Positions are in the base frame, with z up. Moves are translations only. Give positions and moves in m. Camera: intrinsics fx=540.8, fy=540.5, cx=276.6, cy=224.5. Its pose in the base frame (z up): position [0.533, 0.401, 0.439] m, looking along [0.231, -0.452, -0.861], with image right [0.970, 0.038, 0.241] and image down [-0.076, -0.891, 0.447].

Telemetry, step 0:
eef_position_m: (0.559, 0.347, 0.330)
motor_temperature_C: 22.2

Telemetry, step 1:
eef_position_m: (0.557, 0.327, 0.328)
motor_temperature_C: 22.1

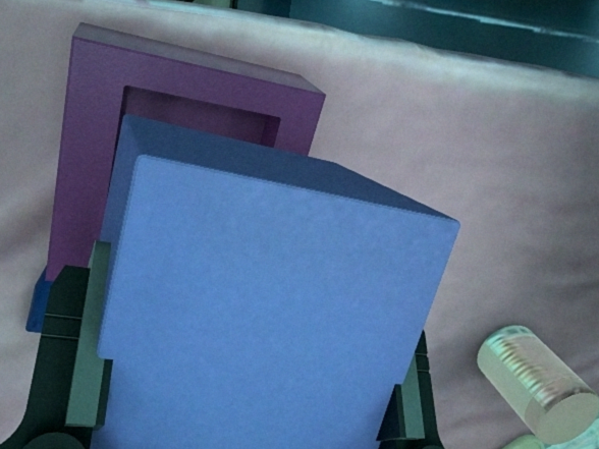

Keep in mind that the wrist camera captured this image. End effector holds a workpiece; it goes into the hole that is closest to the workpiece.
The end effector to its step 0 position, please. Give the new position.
(0.559, 0.347, 0.330)
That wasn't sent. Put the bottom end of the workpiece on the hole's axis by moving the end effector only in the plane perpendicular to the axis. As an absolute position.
(0.558, 0.317, 0.328)
